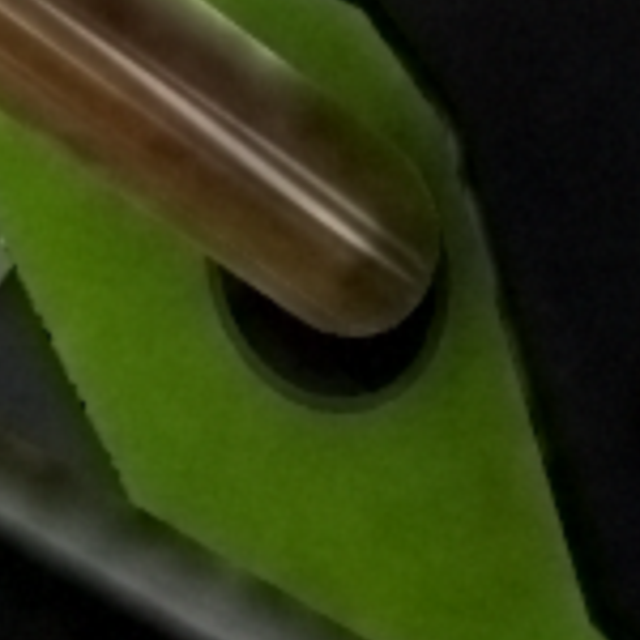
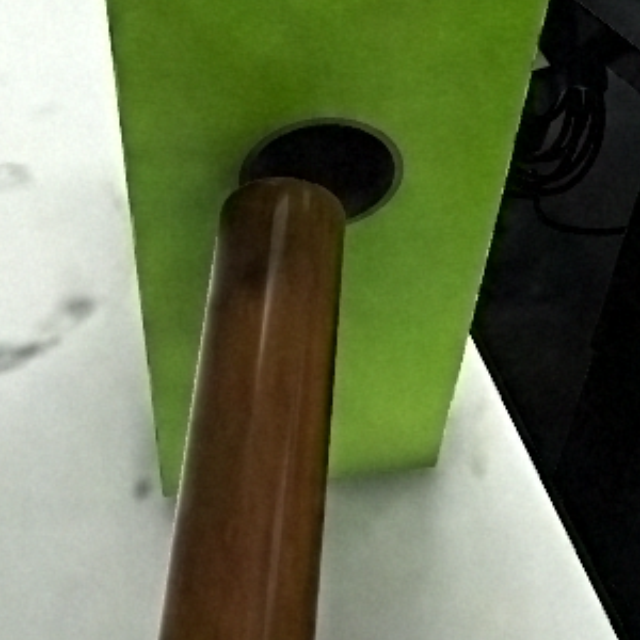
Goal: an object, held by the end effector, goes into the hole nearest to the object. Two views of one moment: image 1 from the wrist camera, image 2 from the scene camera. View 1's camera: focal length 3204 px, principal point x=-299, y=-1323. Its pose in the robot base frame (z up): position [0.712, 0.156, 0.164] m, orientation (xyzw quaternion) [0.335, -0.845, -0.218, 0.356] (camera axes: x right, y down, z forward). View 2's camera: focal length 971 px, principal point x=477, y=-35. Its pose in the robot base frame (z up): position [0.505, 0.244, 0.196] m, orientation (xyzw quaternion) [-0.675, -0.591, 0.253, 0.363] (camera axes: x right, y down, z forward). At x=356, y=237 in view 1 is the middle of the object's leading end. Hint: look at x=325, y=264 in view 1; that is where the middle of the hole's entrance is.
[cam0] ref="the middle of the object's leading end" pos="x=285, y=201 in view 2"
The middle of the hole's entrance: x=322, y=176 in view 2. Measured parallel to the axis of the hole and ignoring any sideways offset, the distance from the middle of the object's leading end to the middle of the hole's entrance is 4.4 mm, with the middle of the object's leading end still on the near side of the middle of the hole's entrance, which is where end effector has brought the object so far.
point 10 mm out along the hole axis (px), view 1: x=281, y=260
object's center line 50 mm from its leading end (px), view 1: x=117, y=61
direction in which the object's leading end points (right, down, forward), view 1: [0.50, 0.58, 0.64]
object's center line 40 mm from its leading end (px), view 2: x=246, y=548
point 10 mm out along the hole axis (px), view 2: x=326, y=237
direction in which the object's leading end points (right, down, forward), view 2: [-0.04, -0.73, 0.68]
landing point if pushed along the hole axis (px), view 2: x=284, y=174
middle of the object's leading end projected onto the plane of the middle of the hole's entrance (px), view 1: x=375, y=240

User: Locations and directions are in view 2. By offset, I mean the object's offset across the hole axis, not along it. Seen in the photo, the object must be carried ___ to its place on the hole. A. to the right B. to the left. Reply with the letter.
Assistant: A

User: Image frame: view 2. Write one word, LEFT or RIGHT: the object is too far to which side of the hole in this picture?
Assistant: LEFT

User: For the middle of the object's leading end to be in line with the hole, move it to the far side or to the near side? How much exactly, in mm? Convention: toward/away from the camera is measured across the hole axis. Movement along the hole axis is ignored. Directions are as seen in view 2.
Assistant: far side, 1.1 mm

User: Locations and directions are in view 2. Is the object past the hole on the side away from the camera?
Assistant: No

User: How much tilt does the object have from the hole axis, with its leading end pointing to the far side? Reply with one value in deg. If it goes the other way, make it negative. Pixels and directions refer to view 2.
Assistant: -9

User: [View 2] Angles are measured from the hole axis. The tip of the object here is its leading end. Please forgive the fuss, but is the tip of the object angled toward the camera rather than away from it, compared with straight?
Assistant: Yes

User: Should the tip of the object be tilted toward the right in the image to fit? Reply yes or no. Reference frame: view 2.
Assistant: no

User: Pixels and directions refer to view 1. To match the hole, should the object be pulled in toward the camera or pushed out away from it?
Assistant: Pushed out

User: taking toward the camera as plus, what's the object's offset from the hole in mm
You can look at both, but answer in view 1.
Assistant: +4.6 mm
